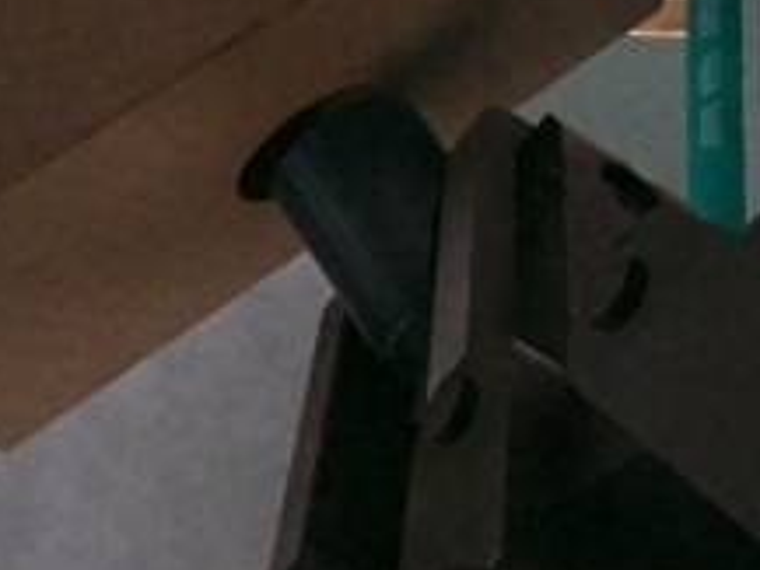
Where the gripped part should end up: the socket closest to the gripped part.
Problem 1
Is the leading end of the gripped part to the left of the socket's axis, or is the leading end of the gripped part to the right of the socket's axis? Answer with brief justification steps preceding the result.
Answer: Leading end at [342, 149], socket at [314, 143]
Gap along the axis ≈ 1.6 mm
Pushed straight in, it lands at [333, 136]
Its miss has a component of 19.5 px to the right
Scale that way ≈ 10.54 px/mm
Offset = 19.5 / 10.54 = 1.9 mm
So: right
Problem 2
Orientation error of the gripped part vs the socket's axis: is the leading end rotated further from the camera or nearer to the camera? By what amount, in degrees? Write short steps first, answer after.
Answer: If it were straight, the gripped part would be seen about 70° from end-on
It's seen about 64° from end-on
Its back end leans 70 - 64 = 6° nearer to the camera, so its leading end points further from the camera
So: further, 6°
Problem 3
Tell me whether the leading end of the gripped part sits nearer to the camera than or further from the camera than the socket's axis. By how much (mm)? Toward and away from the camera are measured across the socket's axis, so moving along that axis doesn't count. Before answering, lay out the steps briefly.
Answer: Leading end at [342, 149], socket at [314, 143]
Gap along the axis ≈ 1.6 mm
Pushed straight in, it lands at [333, 136]
Its miss has a component of 5.7 px further from the camera
Scale that way ≈ 3.81 px/mm
Offset = 5.7 / 3.81 = 1.5 mm
So: further, 1.5 mm
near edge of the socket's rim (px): [294, 114]
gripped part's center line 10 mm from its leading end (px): [399, 231]
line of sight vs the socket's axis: 69°
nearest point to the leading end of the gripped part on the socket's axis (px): [323, 156]
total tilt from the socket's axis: 6°
